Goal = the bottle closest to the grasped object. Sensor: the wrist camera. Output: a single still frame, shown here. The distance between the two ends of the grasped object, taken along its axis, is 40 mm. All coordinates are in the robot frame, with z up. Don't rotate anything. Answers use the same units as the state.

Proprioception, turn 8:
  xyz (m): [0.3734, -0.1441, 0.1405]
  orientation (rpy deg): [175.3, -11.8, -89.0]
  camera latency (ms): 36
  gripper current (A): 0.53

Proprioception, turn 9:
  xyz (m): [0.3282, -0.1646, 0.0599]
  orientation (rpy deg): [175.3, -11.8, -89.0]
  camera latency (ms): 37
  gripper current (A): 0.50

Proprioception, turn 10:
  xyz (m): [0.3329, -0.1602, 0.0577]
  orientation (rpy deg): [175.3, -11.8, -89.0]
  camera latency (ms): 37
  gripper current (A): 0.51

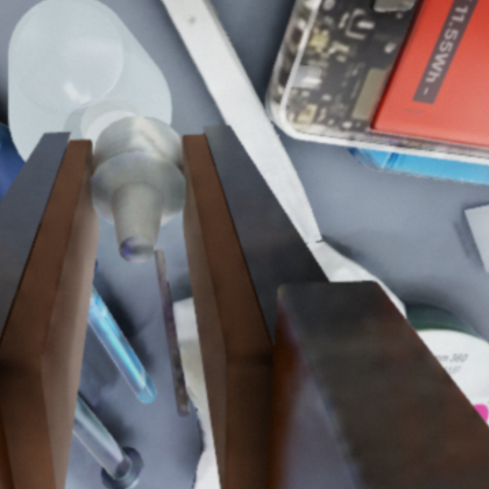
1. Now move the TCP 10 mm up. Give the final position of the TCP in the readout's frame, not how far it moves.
[0.3329, -0.1602, 0.0677]

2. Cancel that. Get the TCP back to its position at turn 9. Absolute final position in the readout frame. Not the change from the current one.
[0.3282, -0.1646, 0.0599]

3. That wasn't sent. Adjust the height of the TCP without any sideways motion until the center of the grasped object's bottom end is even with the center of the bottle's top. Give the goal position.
[0.3329, -0.1602, 0.0530]
